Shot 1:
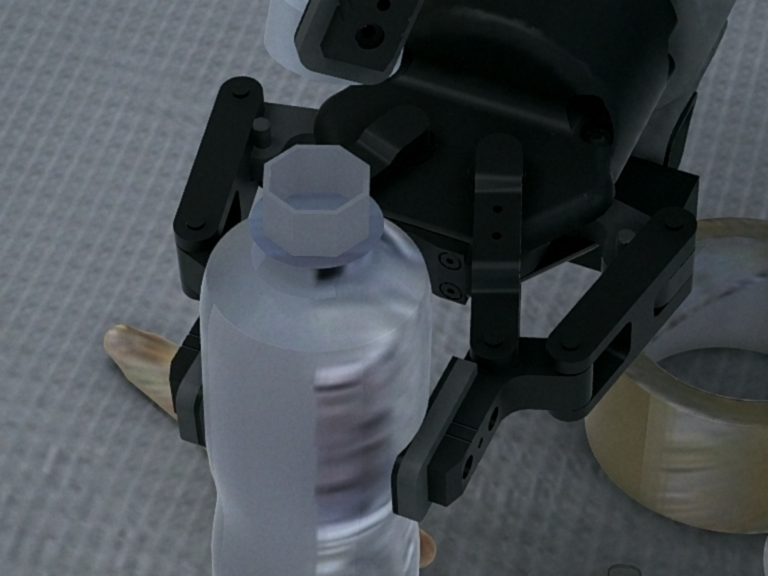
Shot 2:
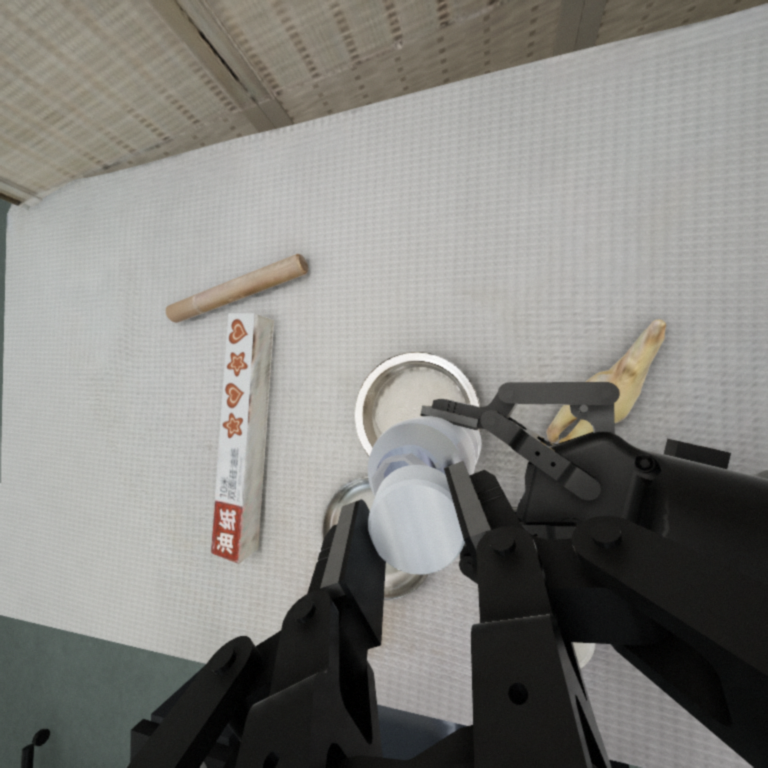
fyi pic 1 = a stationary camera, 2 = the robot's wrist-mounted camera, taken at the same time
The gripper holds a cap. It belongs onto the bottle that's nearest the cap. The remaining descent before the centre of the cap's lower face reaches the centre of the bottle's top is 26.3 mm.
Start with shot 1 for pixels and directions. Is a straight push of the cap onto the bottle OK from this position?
No. Tilt the cap's tail end 8.9 degrees left and 8.9 degrees towards the camera, pivoting on its leading end. Move the cap 3.4 mm left and 14.0 mm towards the camera. Then guide it straight on.
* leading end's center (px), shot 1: [332, 49]
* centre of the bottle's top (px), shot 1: [316, 178]
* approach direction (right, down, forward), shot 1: [-0.02, 0.74, 0.68]
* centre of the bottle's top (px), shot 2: [398, 486]
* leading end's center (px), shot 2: [418, 507]
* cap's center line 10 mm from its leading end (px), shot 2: [417, 520]
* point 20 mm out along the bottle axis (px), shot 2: [385, 498]
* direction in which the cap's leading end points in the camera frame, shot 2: [0.13, -0.08, 0.99]
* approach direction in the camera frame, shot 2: [0.31, 0.04, 0.95]
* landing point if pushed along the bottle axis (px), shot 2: [431, 489]
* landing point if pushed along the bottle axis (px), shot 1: [331, 139]
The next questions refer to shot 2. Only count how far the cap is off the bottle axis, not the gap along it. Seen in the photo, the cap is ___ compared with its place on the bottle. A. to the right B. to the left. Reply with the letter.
A
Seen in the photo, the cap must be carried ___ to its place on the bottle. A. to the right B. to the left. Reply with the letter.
B
